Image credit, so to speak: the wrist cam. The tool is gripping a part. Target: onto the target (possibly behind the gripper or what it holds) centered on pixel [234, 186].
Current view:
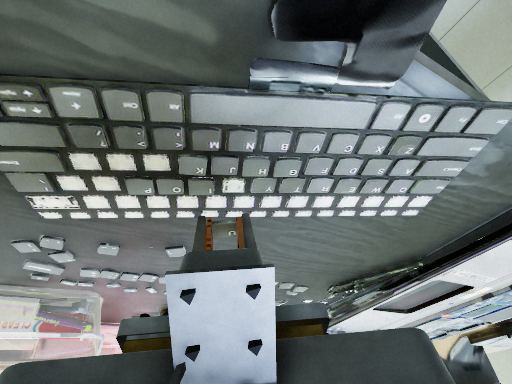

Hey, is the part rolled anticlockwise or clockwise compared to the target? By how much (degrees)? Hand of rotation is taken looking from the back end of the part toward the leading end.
4 degrees anticlockwise

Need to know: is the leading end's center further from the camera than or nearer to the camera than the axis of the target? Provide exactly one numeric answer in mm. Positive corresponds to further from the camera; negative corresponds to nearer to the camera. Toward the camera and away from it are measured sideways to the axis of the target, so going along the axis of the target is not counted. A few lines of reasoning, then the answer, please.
Leading end at (224, 227), target at (234, 186)
Gap along the axis ≈ 32.4 mm
Pushed straight on, it lands at (222, 182)
Its miss has a component of 5.0 px nearer to the camera
Scale that way ≈ 1.0 px/mm
Offset = 5.0 / 1.0 = 5.0 mm
Answer: -5.0
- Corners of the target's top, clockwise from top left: (223, 179), (246, 180), (244, 193), (222, 193)
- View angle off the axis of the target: 52 degrees
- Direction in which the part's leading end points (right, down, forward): [-0.09, -0.80, 0.60]
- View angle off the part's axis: 59 degrees
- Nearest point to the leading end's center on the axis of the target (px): (236, 231)
